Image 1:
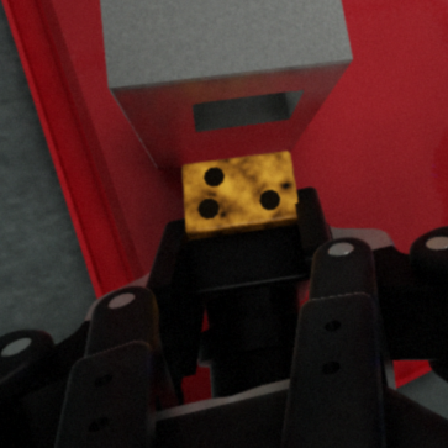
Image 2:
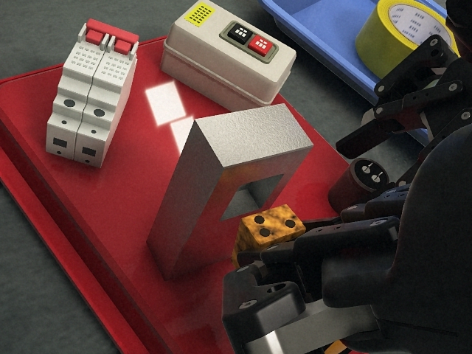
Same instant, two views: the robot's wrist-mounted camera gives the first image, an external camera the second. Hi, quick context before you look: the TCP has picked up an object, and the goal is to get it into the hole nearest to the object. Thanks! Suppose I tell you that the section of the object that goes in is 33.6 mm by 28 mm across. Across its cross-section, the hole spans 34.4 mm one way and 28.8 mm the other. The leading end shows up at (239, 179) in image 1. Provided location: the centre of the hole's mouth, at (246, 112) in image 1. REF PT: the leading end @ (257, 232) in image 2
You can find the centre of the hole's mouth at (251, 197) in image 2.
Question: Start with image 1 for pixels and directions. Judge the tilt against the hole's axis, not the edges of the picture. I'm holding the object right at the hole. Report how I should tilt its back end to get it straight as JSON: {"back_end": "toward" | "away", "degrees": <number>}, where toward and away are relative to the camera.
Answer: {"back_end": "away", "degrees": 14.0}
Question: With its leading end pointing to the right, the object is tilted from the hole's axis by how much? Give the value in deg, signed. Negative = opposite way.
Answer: 1.3
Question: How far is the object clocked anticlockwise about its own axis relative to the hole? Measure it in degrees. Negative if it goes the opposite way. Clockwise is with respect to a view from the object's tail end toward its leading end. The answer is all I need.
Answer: 3.3
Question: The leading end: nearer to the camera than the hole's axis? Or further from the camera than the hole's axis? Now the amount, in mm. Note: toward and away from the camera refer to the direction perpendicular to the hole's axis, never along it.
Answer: 5 mm further
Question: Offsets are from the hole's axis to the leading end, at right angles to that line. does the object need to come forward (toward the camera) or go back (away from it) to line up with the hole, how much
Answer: forward, 5 mm
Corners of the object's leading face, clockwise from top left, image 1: (180, 163), (290, 148), (287, 192), (195, 205)
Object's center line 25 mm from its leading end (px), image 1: (249, 268)
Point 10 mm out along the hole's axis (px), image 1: (251, 147)
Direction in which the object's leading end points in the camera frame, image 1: [-0.17, -0.87, 0.47]
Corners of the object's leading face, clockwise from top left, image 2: (240, 217), (286, 202), (272, 245), (229, 261)
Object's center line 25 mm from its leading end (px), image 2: (284, 268)
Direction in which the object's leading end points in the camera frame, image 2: [-0.50, -0.63, 0.59]
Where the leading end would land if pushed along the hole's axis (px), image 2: (241, 205)
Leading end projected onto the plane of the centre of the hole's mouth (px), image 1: (230, 118)
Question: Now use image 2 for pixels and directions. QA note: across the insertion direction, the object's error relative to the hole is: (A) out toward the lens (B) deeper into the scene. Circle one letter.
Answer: B
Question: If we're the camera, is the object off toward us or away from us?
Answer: away from us
